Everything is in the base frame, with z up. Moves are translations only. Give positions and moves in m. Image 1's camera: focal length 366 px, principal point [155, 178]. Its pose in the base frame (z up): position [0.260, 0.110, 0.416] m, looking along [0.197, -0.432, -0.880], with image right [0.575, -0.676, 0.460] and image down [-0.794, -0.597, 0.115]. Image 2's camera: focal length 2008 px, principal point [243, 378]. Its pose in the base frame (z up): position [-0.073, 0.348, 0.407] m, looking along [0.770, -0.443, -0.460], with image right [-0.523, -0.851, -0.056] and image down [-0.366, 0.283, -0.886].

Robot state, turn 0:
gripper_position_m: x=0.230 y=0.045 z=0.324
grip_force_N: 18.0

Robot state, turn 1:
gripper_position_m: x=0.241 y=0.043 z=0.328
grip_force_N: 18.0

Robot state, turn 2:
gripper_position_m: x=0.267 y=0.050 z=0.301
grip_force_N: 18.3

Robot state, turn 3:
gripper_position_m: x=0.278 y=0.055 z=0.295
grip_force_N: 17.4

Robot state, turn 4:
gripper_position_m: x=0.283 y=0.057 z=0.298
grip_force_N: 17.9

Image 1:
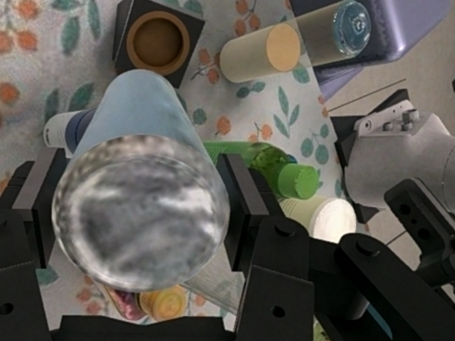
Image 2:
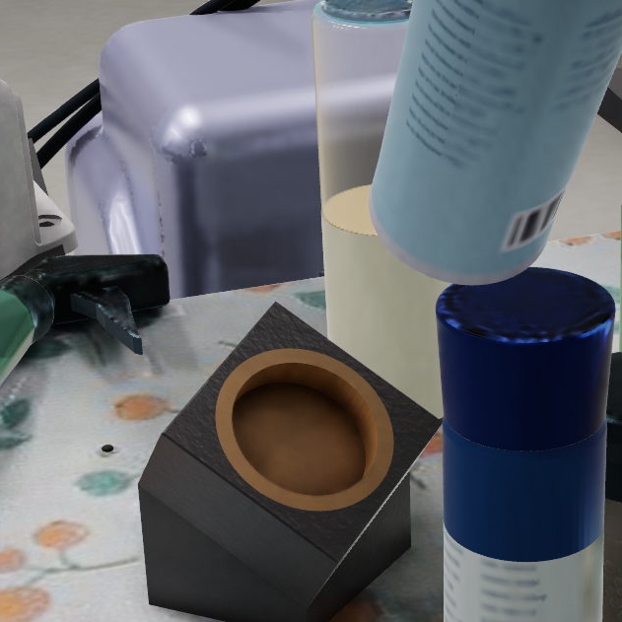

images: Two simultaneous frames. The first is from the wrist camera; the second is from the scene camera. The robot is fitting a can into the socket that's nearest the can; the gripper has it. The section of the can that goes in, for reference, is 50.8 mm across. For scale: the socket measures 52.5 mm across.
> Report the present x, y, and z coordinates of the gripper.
x=0.283 y=0.057 z=0.298
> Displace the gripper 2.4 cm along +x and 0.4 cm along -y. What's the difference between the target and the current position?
x=0.024 y=-0.004 z=0.000
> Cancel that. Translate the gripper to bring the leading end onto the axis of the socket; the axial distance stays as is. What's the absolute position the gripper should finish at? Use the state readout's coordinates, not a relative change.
x=0.296 y=0.046 z=0.307
